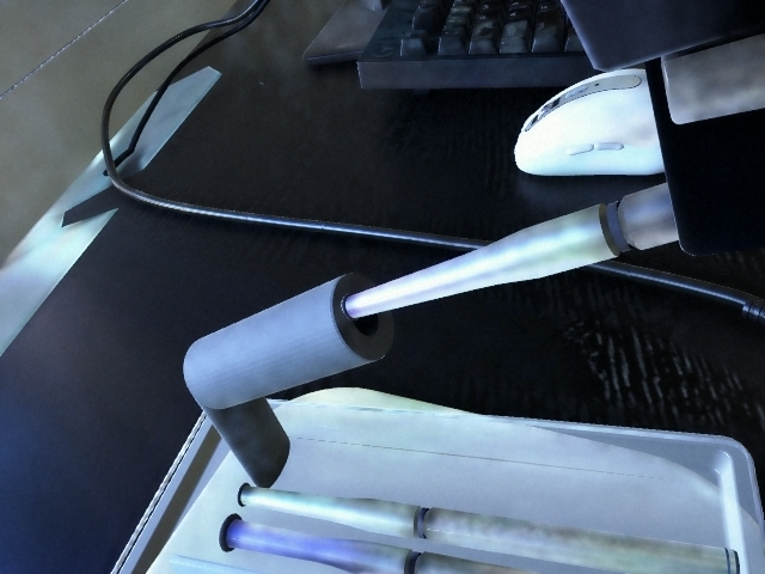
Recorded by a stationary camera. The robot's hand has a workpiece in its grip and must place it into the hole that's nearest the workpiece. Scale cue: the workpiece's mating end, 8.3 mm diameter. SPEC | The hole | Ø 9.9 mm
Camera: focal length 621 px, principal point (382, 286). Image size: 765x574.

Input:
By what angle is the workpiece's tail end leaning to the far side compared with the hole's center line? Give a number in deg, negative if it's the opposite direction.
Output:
1

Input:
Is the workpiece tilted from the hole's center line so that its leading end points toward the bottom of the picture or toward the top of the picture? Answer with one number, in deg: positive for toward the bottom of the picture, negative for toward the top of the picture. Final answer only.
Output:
-4

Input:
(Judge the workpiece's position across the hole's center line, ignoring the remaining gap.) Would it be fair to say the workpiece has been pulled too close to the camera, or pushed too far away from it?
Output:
pulled

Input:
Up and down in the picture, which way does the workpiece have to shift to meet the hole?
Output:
Down

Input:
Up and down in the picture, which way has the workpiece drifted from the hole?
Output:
Up

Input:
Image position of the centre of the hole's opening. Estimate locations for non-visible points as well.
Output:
(364, 315)

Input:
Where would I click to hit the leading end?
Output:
(349, 307)

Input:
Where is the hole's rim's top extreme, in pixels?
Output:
(357, 296)

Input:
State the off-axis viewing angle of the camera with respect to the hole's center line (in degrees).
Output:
51

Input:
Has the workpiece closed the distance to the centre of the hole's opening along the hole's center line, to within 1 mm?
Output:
No

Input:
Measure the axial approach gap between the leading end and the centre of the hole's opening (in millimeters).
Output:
4.0

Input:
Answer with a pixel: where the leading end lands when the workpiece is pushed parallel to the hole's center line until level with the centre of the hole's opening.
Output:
(337, 312)

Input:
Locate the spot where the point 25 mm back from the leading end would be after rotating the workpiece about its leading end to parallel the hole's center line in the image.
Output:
(439, 272)

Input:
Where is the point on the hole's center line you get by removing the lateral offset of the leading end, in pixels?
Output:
(377, 311)

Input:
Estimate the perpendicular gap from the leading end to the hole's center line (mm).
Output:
9.4
